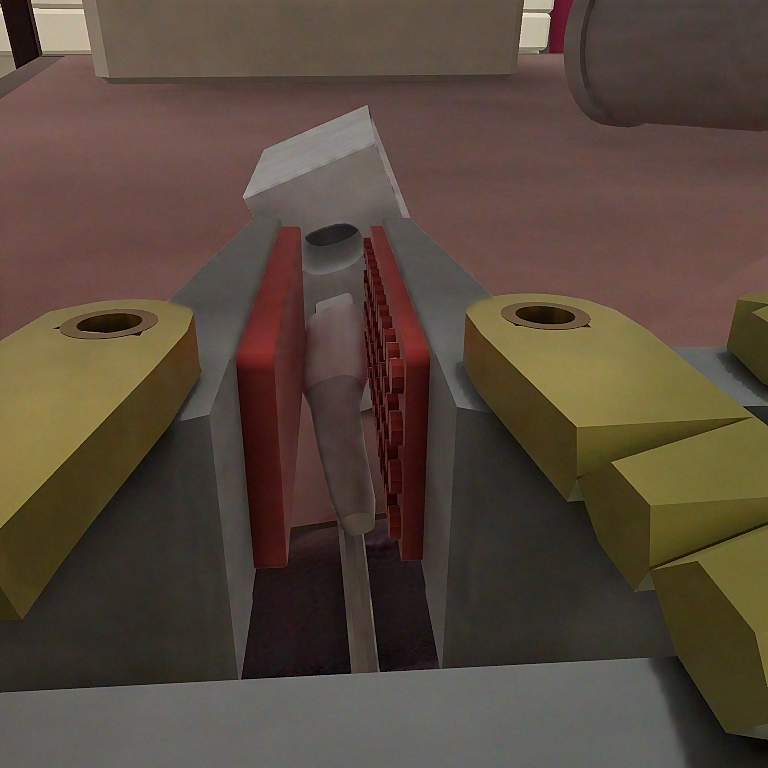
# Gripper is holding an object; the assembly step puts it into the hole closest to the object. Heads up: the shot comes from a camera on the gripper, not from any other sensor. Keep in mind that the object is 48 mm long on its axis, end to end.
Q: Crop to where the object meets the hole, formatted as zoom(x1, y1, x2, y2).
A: zoom(200, 200, 480, 480)
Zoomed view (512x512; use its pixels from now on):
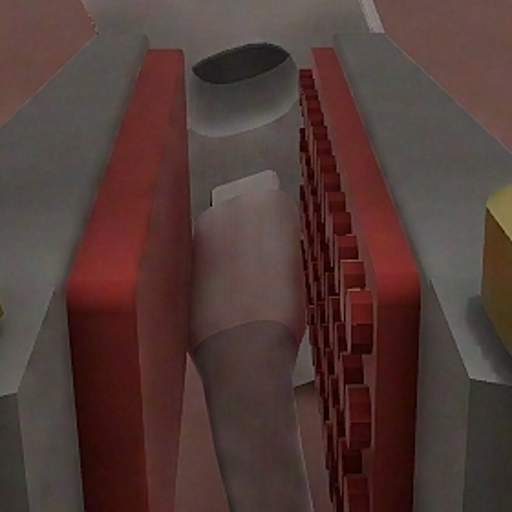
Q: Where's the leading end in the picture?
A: (244, 184)
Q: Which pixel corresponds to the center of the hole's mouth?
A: (238, 90)
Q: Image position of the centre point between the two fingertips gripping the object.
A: (244, 175)
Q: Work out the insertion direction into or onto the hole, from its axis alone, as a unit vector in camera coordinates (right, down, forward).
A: [-0.06, -0.52, 0.86]
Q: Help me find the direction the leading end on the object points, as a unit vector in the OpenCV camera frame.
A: [-0.09, -0.59, 0.80]
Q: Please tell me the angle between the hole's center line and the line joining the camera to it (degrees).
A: 20
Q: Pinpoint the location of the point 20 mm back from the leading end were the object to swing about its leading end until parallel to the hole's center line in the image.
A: (242, 281)
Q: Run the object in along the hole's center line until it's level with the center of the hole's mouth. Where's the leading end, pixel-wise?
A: (245, 141)
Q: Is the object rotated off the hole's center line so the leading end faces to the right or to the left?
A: Left
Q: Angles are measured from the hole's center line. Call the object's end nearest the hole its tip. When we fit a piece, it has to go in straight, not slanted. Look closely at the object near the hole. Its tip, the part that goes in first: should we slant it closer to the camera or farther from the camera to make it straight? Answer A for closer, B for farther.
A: B
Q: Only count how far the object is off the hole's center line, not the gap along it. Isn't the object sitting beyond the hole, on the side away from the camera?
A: Yes
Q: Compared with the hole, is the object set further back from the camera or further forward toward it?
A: Further back
